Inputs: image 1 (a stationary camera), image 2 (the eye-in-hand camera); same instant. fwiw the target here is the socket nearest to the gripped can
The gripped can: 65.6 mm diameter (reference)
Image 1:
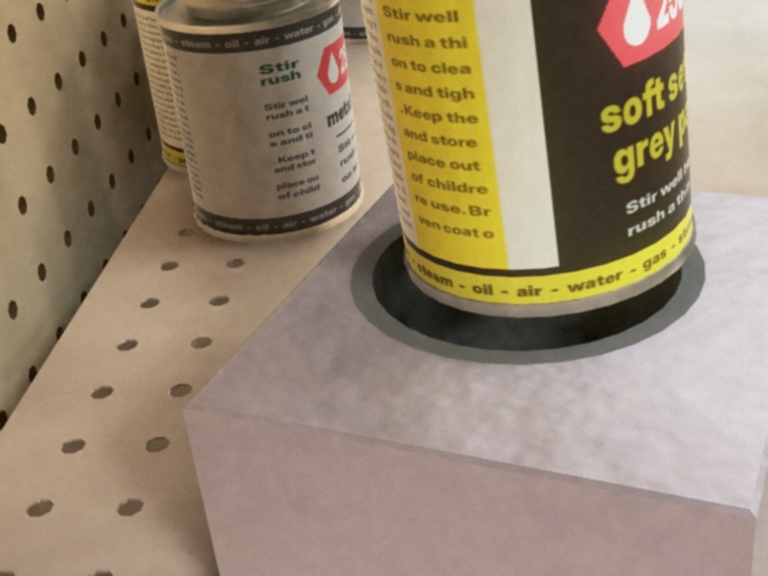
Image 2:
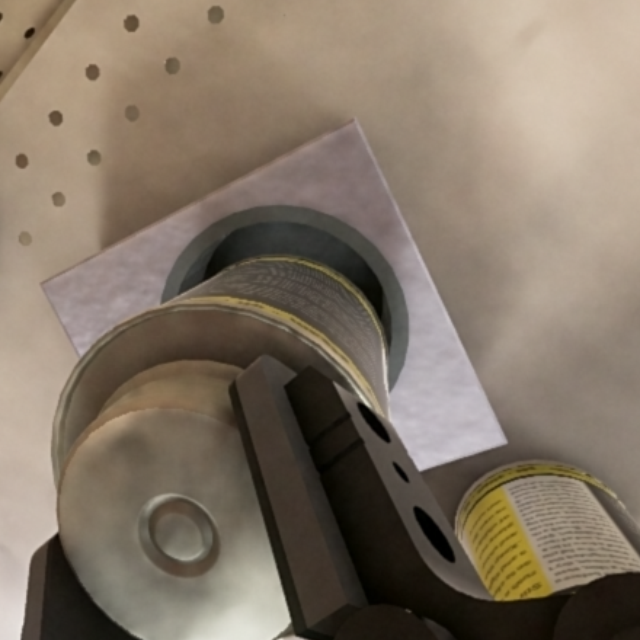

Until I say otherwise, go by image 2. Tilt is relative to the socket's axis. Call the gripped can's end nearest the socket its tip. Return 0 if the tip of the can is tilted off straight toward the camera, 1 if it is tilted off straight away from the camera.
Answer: 1
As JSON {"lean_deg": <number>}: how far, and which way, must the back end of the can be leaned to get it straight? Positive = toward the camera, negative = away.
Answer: {"lean_deg": -2}
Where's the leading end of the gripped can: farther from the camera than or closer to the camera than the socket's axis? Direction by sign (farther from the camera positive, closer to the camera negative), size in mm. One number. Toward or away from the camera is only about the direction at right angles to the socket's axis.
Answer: 6
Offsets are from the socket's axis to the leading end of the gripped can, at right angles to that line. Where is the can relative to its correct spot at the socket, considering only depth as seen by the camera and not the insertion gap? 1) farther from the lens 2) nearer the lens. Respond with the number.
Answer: 1
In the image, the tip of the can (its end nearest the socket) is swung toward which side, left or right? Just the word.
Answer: right
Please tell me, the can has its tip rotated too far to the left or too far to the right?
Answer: Too far to the right.
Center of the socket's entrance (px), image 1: (524, 266)
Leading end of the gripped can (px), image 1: (547, 241)
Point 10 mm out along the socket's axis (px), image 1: (522, 229)
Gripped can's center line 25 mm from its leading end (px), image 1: (536, 140)
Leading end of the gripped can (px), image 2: (279, 356)
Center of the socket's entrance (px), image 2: (277, 330)
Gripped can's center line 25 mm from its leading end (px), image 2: (265, 382)
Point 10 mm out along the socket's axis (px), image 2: (274, 339)
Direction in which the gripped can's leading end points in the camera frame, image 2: [0.28, -0.15, 0.95]
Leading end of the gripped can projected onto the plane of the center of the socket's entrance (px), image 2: (282, 348)
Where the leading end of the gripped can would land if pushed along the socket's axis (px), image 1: (548, 273)
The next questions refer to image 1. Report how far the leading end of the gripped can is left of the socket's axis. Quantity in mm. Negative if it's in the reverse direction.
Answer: -6
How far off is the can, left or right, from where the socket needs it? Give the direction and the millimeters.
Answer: 6 mm right
